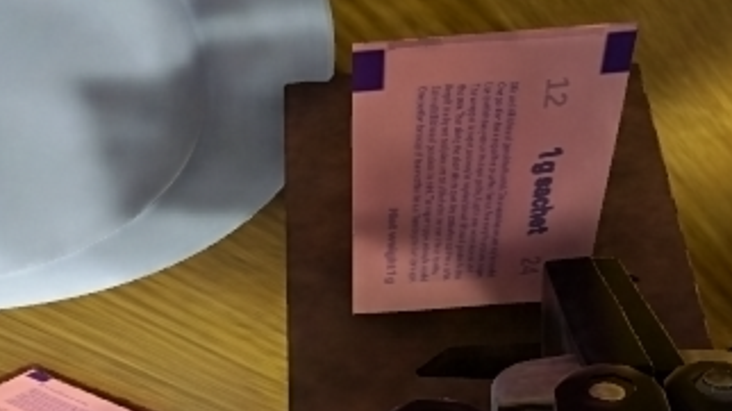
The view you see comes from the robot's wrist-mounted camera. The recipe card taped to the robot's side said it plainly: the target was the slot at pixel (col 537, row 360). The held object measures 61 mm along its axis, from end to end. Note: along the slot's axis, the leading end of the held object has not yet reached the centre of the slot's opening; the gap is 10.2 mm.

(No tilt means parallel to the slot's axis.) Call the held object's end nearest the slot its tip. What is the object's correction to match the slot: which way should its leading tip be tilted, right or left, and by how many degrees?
Left, 1.7 degrees
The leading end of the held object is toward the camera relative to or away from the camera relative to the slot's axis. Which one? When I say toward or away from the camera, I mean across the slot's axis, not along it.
away
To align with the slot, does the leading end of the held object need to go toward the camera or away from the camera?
toward
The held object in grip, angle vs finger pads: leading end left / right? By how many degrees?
left, 0.5°
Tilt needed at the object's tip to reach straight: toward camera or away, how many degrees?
Away, 1.8°
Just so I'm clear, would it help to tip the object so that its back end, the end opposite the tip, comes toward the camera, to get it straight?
Yes
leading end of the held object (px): [469, 306]
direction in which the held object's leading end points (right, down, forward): [-0.02, 0.63, 0.77]
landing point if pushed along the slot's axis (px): [463, 335]
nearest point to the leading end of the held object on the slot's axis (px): [545, 331]
